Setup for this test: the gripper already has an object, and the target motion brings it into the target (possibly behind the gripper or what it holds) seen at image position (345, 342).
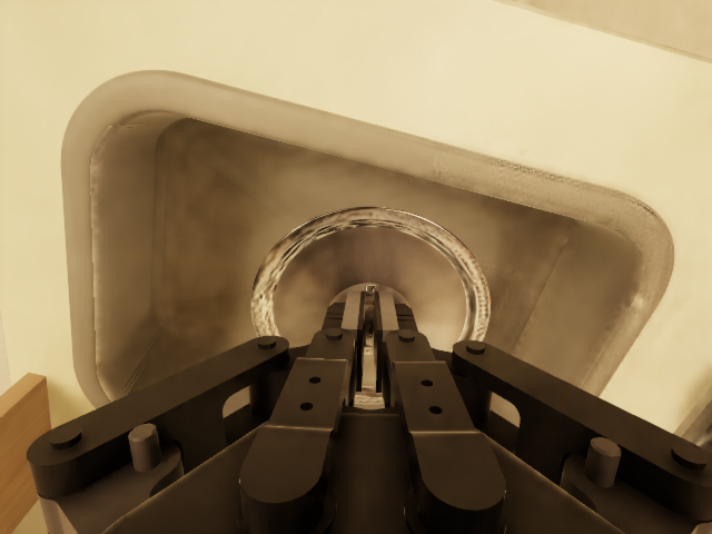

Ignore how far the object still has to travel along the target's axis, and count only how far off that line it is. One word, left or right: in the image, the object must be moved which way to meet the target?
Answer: left

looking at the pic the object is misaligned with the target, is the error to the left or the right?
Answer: to the right

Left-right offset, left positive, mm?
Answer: -10 mm

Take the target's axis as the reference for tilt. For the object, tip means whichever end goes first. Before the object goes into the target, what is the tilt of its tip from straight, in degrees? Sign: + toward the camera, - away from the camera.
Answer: +4°

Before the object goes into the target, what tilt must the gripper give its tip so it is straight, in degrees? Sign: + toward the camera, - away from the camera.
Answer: -4°

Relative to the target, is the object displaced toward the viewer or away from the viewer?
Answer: Toward the viewer

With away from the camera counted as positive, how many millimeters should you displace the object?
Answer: 18 mm

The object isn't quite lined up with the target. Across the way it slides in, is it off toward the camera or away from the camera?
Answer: toward
